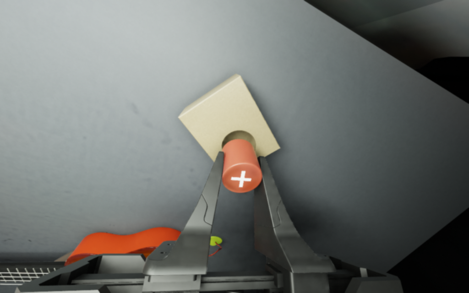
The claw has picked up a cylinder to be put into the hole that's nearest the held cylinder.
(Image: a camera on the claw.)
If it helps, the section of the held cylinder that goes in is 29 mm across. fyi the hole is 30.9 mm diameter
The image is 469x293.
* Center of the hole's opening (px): [239, 146]
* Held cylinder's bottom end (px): [238, 152]
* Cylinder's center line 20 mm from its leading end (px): [241, 167]
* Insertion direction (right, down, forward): [-0.09, -0.43, 0.90]
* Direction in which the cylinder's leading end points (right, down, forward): [-0.10, -0.54, 0.84]
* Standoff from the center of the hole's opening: 7 mm
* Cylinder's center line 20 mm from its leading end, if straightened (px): [241, 165]
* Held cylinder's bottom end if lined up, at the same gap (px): [240, 150]
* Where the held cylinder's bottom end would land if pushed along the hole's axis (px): [237, 149]
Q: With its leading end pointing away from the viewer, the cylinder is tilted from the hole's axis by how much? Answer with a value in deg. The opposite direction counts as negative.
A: -7
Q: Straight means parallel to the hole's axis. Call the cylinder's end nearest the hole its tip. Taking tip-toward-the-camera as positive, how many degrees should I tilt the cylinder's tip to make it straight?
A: -7 degrees
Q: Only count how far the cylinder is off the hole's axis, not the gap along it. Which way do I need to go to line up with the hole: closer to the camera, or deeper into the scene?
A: Closer to the camera.
